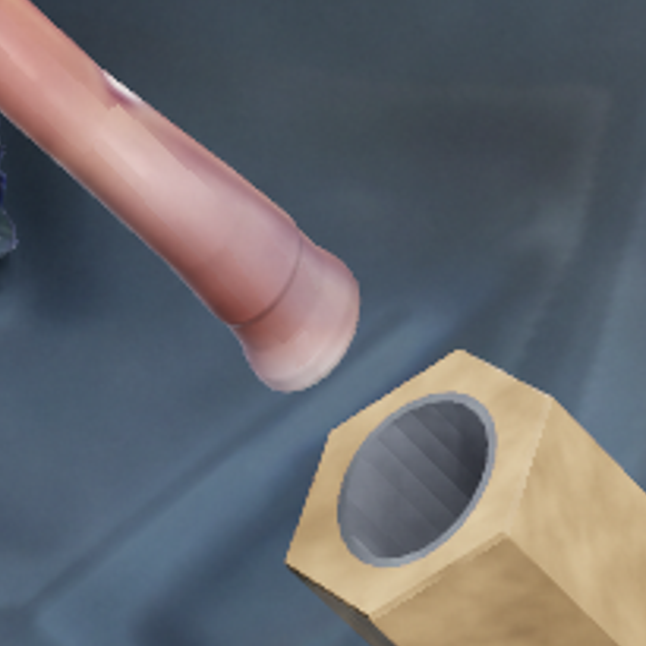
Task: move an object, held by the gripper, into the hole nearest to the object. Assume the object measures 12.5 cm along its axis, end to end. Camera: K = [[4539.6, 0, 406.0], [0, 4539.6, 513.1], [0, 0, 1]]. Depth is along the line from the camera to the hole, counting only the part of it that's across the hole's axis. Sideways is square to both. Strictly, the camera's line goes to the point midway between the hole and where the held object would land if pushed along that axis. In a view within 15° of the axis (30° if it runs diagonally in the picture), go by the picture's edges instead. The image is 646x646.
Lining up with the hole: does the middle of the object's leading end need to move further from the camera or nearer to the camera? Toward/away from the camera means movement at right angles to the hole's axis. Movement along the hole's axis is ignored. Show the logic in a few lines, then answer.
Leading end at [316, 338], hole at [414, 479]
Gap along the axis ≈ 19.1 mm
Pushed straight in, it lands at [467, 486]
Its miss has a component of 42.8 px nearer to the camera
Scale that way ≈ 8.09 px/mm
Offset = 42.8 / 8.09 = 5.3 mm
=> Further
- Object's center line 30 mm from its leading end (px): [54, 82]
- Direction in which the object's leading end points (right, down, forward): [0.58, 0.55, 0.60]
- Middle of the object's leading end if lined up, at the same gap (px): [263, 332]
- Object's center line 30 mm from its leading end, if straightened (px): [56, 81]
